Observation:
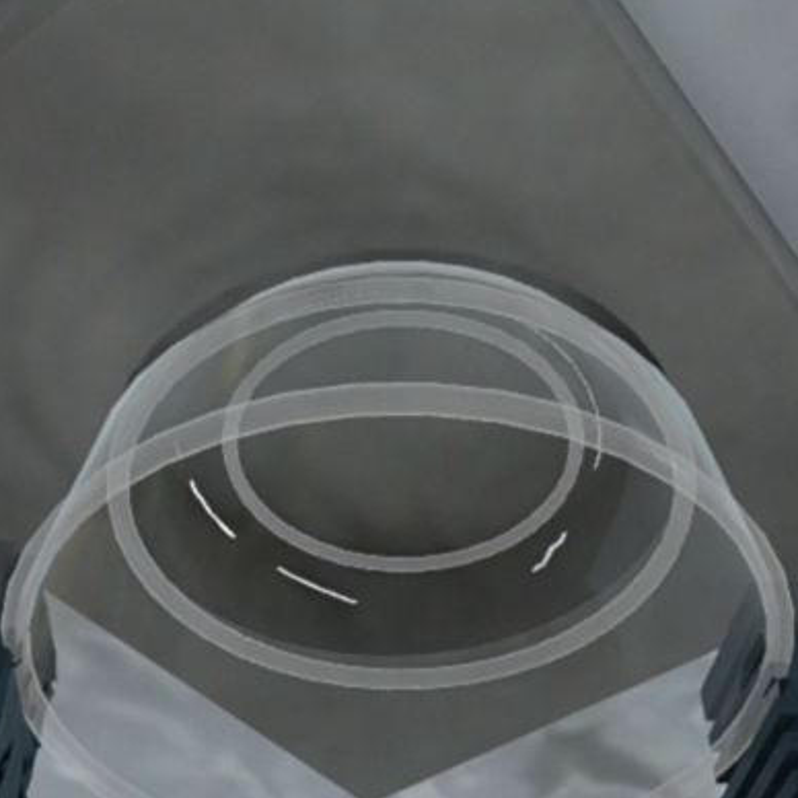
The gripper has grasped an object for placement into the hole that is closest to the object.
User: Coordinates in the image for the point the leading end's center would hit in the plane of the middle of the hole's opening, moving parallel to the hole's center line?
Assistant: (403, 429)
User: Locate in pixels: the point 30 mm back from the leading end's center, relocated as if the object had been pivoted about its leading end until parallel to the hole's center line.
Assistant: (409, 637)
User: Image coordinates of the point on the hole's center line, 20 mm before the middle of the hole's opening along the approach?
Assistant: (402, 601)
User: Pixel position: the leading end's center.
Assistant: (404, 442)
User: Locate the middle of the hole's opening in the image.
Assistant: (399, 480)
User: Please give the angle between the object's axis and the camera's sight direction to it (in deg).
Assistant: 45°
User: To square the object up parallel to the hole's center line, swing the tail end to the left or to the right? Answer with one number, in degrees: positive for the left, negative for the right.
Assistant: -1
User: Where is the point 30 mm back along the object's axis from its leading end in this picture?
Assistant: (402, 637)
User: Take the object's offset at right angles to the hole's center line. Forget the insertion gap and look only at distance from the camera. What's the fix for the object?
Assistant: Move it away from the camera.
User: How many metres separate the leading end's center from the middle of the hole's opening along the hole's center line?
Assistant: 0.0023 m
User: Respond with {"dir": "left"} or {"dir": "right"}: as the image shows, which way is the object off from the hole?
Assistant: {"dir": "right"}
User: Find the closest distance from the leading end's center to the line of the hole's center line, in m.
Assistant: 0.0094 m
